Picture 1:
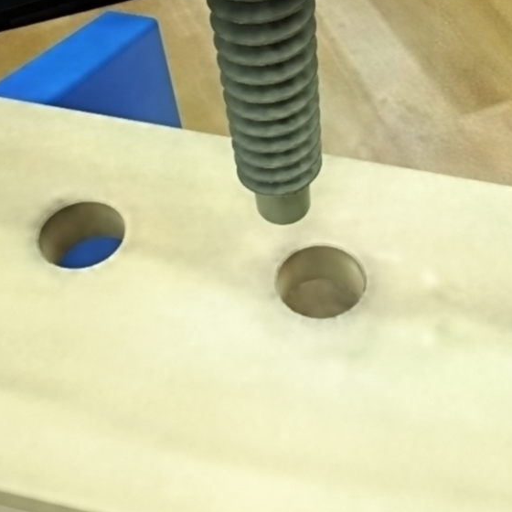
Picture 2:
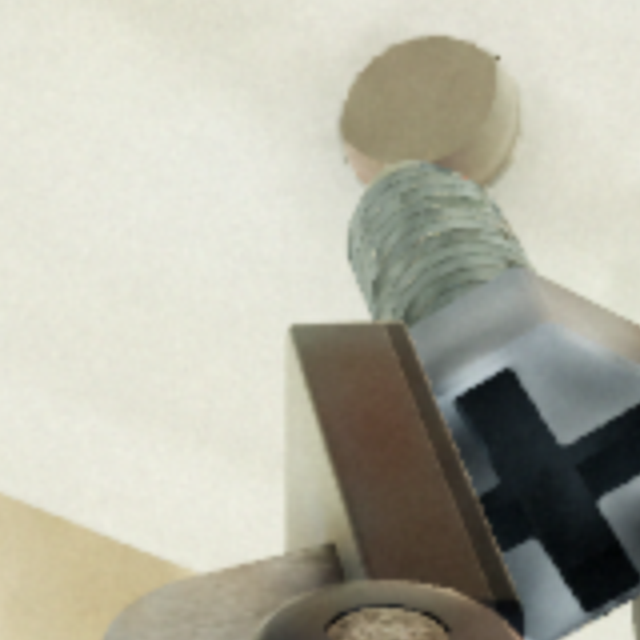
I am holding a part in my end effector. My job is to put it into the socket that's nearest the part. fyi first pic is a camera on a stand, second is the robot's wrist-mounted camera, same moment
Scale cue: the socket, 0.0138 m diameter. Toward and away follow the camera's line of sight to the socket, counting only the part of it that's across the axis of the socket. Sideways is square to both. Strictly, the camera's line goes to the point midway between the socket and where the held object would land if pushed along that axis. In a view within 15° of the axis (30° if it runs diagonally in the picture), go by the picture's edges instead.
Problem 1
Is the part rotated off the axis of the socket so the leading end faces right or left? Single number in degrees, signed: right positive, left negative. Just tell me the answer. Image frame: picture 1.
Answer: 1
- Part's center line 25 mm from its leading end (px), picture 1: (266, 50)
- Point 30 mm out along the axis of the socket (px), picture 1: (316, 144)
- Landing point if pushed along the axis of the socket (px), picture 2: (370, 122)
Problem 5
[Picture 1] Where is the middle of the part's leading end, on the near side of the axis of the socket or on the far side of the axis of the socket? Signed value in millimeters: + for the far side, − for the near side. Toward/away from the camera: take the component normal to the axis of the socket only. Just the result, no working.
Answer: -0.5
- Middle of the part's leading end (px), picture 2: (409, 206)
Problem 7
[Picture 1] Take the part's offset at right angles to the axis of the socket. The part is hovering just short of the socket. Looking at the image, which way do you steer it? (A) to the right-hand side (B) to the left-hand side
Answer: A
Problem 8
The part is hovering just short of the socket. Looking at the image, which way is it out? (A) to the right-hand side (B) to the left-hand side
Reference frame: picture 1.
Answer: B
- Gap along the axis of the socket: 18.9 mm
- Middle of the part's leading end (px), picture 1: (284, 206)
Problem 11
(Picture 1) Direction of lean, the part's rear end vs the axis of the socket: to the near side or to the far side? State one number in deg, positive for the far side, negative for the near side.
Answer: 2
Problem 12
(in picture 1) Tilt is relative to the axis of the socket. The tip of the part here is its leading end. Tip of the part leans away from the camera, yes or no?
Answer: No
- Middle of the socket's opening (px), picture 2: (431, 123)
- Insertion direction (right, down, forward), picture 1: [-0.01, 0.54, 0.84]
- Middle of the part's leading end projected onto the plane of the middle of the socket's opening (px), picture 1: (290, 283)
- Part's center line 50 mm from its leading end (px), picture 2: (544, 483)
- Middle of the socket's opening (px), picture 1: (320, 279)
